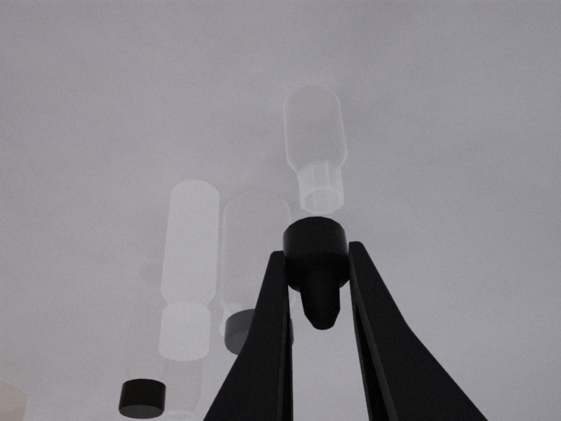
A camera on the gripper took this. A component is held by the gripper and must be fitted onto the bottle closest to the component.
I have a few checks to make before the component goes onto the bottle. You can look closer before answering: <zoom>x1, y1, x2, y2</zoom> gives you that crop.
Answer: <zoom>230, 160, 480, 410</zoom>
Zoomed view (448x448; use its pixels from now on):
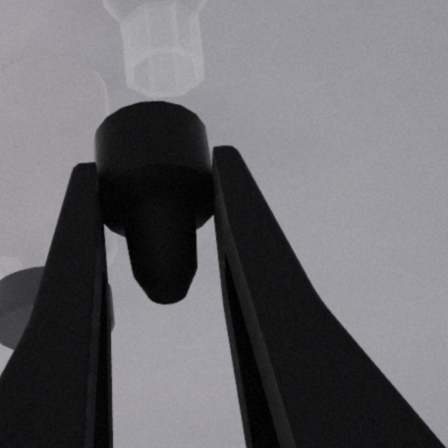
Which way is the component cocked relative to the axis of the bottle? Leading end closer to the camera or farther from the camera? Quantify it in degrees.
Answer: 8° farther
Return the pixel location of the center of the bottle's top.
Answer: (164, 73)
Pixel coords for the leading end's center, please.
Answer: (150, 141)
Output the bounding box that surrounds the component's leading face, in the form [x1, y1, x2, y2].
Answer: [93, 100, 207, 178]
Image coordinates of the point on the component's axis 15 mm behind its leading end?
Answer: (157, 213)
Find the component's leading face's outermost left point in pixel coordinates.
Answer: (93, 147)
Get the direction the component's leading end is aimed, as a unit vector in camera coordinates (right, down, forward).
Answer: [-0.02, -0.69, 0.73]
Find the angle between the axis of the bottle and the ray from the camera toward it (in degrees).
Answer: 51
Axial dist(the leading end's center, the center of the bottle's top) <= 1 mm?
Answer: No
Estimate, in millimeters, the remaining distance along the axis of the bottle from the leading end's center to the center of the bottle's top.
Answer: 13 mm
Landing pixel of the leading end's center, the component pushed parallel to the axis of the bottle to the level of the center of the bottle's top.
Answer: (144, 77)
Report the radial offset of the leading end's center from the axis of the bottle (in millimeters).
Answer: 3
